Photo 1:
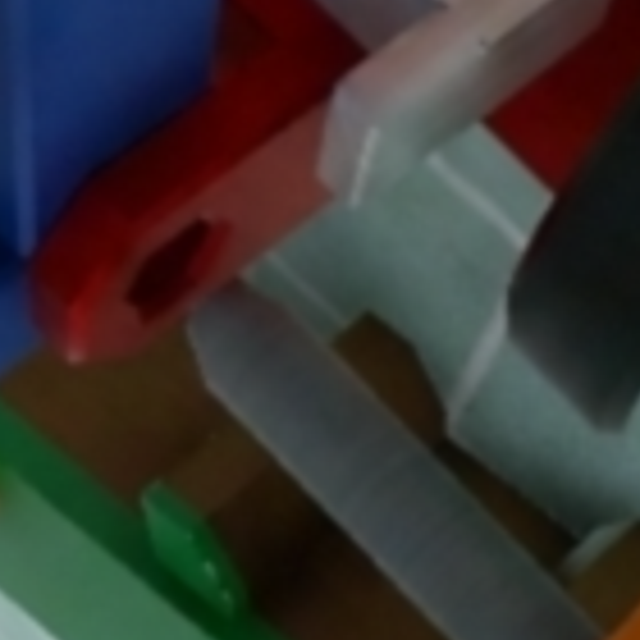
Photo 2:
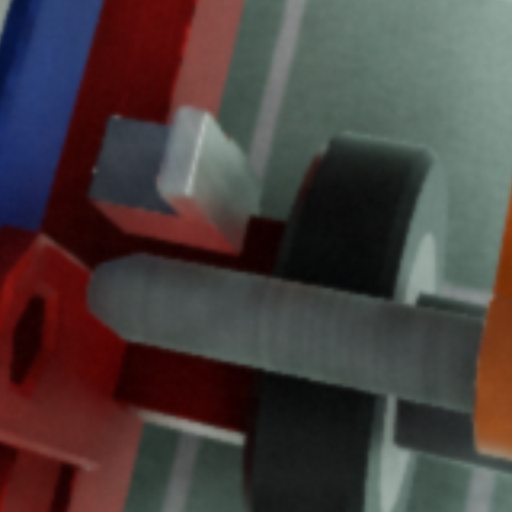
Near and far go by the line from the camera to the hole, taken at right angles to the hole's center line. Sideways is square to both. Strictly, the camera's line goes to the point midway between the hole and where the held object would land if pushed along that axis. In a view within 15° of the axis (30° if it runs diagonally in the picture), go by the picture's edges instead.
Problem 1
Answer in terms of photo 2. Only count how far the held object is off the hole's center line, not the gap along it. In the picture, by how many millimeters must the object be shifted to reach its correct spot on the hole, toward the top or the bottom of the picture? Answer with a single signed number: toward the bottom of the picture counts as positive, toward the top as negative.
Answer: +5.9 mm
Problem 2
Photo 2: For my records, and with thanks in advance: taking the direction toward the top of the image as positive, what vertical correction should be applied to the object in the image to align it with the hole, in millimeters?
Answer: -5.9 mm
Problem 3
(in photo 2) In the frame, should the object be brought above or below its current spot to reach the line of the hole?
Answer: Below
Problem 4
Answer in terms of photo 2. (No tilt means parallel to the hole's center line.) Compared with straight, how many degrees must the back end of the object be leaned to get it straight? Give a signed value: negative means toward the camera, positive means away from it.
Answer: +1.7°
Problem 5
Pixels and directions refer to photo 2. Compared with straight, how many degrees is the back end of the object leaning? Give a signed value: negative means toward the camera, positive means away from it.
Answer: -1.7°
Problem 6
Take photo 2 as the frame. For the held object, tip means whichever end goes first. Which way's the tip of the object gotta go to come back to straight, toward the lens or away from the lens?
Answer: Toward
